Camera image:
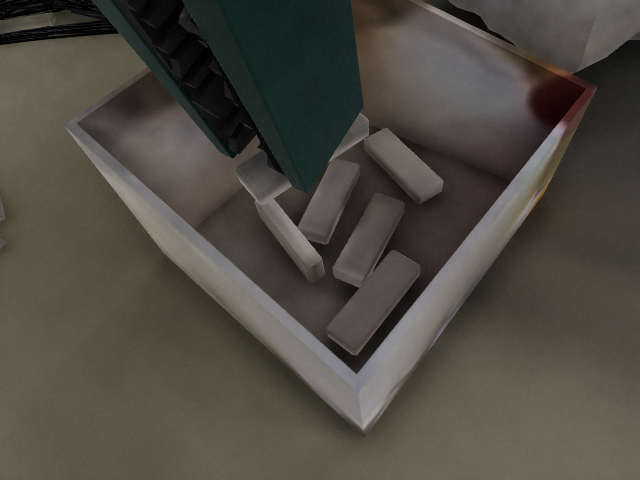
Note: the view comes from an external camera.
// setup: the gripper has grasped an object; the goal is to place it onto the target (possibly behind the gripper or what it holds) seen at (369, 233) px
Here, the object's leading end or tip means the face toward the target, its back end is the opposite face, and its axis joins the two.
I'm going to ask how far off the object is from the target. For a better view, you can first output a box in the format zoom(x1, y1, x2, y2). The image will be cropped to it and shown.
zoom(190, 30, 490, 330)
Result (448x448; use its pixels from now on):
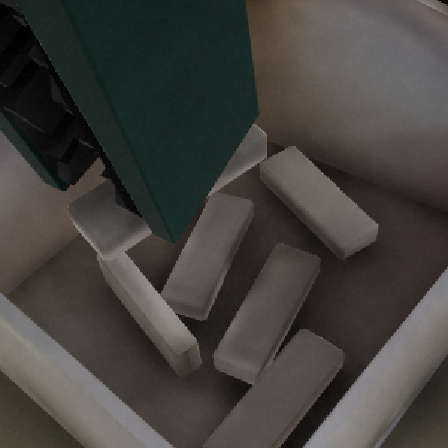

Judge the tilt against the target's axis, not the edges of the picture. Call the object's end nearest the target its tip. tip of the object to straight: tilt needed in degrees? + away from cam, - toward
-2°

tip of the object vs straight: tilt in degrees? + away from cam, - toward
+2°

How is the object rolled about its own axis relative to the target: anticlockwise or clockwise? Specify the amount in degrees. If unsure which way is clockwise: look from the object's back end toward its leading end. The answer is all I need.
25° clockwise

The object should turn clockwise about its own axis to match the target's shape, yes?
no

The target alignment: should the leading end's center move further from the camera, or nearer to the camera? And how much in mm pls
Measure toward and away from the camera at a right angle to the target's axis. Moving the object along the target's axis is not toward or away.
1 mm further
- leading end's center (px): (172, 192)
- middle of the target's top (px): (268, 303)
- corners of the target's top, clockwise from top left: (277, 239), (322, 255), (258, 376), (210, 356)
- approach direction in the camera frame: [0.11, 0.54, 0.84]
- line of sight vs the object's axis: 42°

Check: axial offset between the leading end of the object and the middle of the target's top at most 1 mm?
no
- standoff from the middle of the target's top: 37 mm
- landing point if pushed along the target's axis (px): (196, 314)
